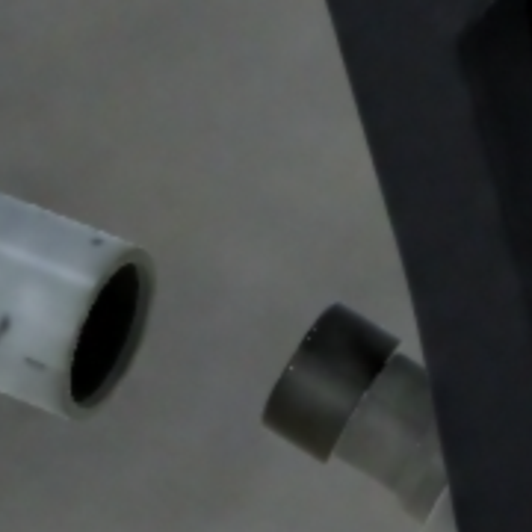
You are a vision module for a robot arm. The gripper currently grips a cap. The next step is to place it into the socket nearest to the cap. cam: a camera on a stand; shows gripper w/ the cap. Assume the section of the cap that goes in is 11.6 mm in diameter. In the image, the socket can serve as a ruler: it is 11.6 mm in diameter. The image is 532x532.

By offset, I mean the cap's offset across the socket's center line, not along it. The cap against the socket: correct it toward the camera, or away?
toward the camera

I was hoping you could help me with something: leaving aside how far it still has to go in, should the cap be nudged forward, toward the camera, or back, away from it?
forward

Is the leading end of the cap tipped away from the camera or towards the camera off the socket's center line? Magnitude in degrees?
Towards, 14°

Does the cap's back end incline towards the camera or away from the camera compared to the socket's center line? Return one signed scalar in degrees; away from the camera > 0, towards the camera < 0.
14

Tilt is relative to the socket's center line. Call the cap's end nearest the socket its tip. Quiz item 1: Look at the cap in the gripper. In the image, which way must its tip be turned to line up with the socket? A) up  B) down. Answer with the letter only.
B

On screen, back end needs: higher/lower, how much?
Higher, 10°
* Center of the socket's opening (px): (110, 335)
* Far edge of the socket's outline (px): (137, 345)
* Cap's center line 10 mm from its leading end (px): (406, 428)
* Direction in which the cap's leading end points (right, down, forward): [-0.85, -0.51, 0.09]
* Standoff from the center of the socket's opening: 14.3 mm
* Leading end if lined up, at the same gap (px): (271, 399)
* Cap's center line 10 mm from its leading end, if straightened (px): (411, 406)
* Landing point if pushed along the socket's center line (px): (137, 298)
